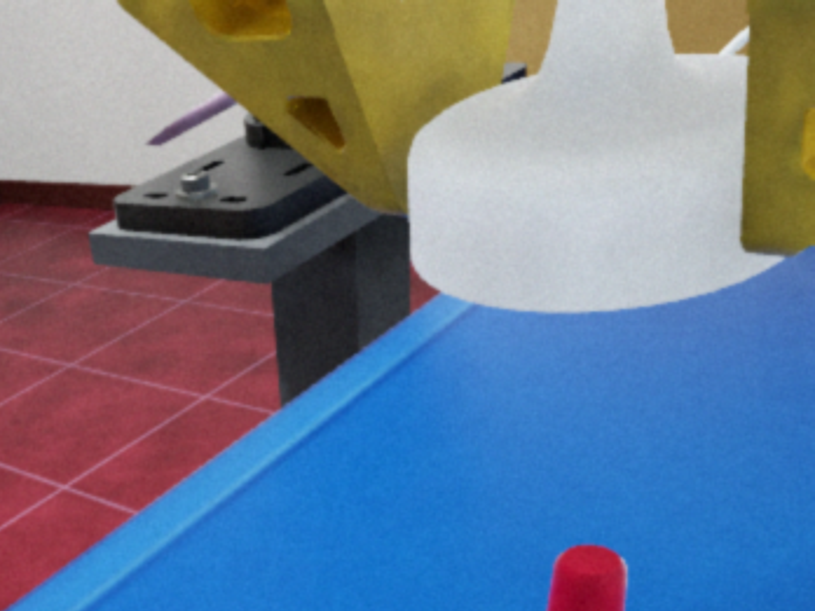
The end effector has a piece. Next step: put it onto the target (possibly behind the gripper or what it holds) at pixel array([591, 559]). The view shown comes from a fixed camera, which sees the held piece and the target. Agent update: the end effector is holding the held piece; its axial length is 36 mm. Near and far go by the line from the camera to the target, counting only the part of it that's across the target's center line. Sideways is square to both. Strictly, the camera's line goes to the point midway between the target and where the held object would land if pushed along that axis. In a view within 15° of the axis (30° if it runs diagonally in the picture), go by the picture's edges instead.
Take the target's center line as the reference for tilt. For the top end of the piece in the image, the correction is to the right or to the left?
right
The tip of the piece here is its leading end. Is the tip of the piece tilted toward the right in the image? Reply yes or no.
yes
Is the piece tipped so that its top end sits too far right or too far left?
left
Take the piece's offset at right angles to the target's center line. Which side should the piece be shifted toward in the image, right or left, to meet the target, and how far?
Right, 2.7 mm
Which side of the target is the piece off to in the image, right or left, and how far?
Left, 2.7 mm
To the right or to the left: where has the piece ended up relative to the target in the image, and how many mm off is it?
To the left, 2.7 mm
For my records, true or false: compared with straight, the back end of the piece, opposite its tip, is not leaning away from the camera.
True
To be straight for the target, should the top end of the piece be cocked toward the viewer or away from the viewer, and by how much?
Away from the viewer, 3.3°
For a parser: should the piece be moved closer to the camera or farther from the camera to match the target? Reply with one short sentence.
It should be moved closer to the camera.
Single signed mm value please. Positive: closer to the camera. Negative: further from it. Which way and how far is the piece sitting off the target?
-1.6
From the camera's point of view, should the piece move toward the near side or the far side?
Toward the near side.
